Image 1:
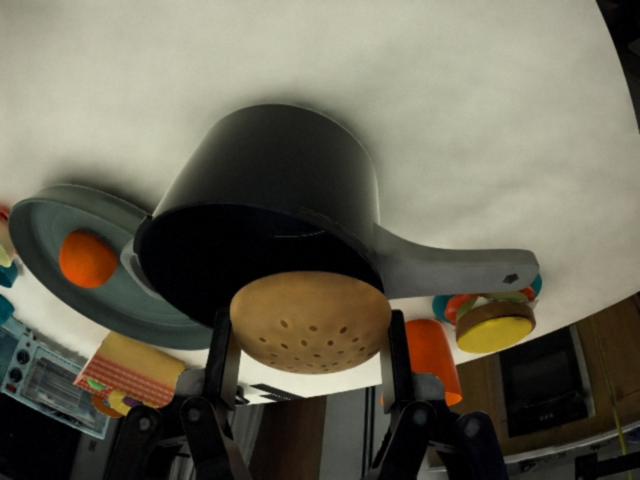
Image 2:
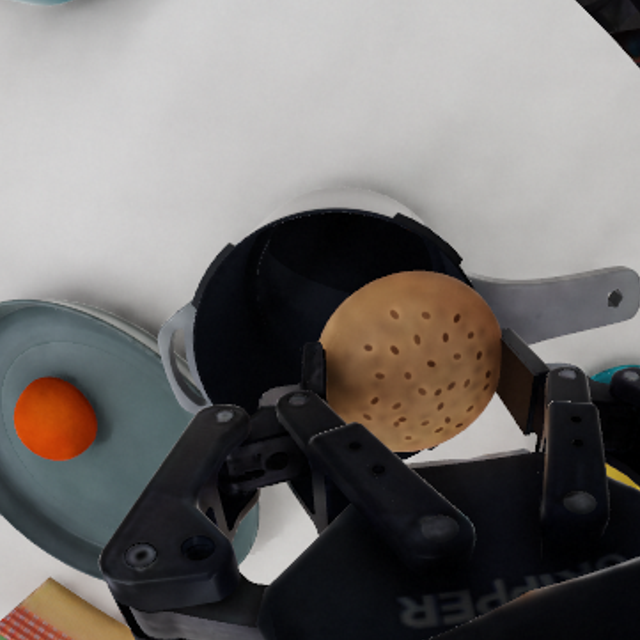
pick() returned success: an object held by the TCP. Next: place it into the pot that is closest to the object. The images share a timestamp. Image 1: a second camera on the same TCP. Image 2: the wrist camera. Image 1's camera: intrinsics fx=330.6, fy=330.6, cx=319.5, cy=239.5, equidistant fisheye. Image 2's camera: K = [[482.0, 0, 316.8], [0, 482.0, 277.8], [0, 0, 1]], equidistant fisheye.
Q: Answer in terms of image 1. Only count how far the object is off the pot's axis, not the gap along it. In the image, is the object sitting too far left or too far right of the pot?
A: Right

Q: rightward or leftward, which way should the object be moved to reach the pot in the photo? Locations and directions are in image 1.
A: leftward

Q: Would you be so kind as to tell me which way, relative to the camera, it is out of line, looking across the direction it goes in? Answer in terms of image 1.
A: Toward the camera

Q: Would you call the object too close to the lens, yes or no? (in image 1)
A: Yes

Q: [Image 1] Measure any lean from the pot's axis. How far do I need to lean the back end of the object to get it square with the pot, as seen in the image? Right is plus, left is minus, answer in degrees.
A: -4°

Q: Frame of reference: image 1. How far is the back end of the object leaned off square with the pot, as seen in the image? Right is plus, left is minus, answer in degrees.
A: 4°
